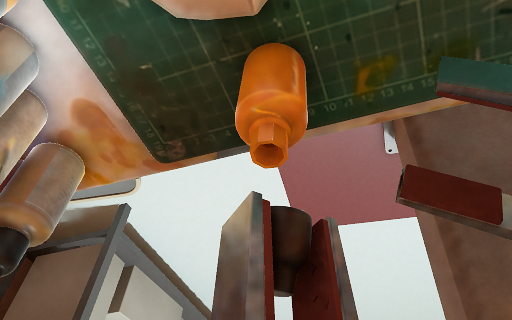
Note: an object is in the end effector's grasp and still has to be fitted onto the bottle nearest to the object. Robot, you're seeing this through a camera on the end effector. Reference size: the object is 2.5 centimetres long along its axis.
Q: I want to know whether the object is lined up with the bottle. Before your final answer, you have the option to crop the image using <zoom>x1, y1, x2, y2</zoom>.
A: <zoom>170, 80, 410, 320</zoom>
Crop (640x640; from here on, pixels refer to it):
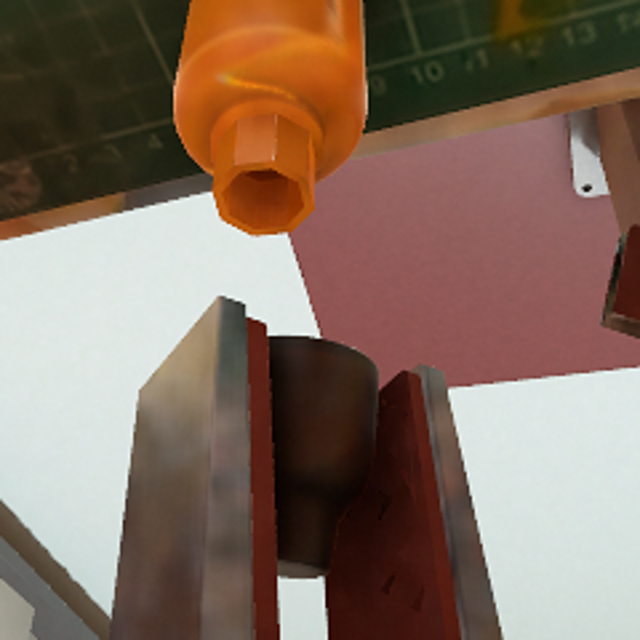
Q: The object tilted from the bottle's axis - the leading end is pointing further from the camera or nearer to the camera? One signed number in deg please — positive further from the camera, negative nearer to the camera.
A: -18
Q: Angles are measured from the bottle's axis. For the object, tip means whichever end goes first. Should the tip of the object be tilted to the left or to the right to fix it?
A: The tip should be tilted to the left.
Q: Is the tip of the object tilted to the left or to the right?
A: The tip is tilted to the right.
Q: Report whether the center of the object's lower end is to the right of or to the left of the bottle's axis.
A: right
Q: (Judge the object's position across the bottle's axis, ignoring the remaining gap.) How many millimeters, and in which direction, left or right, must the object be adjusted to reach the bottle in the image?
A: 6.2 mm, left
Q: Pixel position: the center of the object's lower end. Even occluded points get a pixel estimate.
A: (301, 365)
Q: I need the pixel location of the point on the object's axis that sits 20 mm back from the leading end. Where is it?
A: (286, 526)
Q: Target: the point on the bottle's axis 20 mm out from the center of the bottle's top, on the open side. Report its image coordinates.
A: (255, 301)
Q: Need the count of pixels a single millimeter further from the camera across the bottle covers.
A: 5.2
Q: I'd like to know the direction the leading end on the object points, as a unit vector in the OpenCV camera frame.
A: [0.12, -0.86, 0.49]
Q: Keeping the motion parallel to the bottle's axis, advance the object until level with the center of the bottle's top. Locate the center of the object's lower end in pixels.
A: (305, 202)
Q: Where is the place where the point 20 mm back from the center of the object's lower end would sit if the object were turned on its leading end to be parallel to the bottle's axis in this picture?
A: (297, 505)
